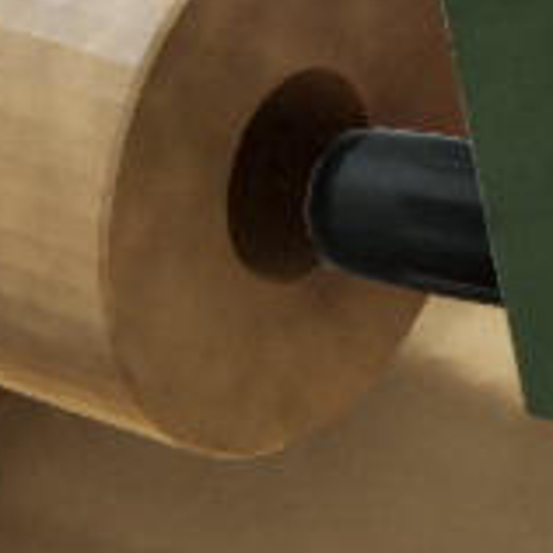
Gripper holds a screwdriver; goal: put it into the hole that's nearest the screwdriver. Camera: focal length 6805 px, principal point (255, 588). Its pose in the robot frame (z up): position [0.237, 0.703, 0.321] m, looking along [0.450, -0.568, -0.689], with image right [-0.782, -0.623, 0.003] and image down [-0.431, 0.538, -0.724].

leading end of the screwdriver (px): (332, 197)
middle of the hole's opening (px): (298, 176)
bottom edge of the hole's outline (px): (266, 283)
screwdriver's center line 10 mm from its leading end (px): (464, 219)
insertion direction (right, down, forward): [-0.77, -0.27, 0.58]
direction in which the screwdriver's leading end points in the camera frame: [-0.86, -0.17, 0.48]
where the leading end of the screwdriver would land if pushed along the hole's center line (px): (294, 185)

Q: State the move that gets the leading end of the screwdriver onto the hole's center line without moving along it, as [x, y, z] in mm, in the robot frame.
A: [0.1, -0.6, 0.4]

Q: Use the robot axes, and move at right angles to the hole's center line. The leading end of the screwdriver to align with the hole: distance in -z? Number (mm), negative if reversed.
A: -0.4

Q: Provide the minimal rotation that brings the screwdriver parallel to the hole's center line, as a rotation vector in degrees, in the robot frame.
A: [-2, 0, -10]

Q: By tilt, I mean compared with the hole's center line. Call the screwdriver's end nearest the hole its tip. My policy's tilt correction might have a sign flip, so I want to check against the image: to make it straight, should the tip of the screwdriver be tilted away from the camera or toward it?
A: The tip should be tilted away from the camera.

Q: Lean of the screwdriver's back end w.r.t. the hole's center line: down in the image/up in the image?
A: up

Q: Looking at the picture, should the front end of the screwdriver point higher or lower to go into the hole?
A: higher

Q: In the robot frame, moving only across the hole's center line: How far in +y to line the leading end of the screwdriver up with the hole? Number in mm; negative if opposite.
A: -0.6
